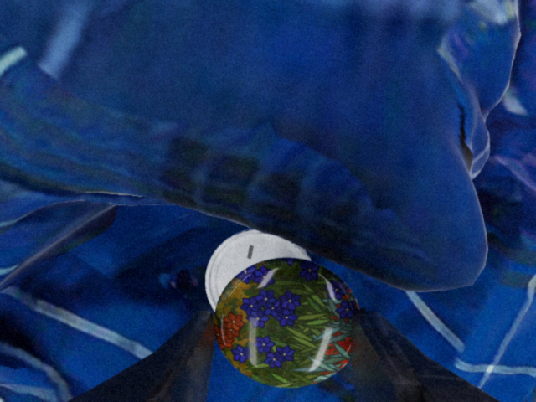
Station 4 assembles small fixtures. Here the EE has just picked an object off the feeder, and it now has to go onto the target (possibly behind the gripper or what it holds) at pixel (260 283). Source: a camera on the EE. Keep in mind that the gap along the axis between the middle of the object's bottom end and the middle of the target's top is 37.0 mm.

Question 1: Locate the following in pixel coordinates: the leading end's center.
(287, 323)
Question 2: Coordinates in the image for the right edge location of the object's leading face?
(360, 331)
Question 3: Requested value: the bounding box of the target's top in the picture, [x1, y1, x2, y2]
[205, 229, 316, 336]
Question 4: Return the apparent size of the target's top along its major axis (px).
113 px
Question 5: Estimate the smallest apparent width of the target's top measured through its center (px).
107 px
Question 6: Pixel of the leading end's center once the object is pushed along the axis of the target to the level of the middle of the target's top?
(288, 284)
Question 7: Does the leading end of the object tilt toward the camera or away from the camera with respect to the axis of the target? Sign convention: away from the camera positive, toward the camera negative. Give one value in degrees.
-10
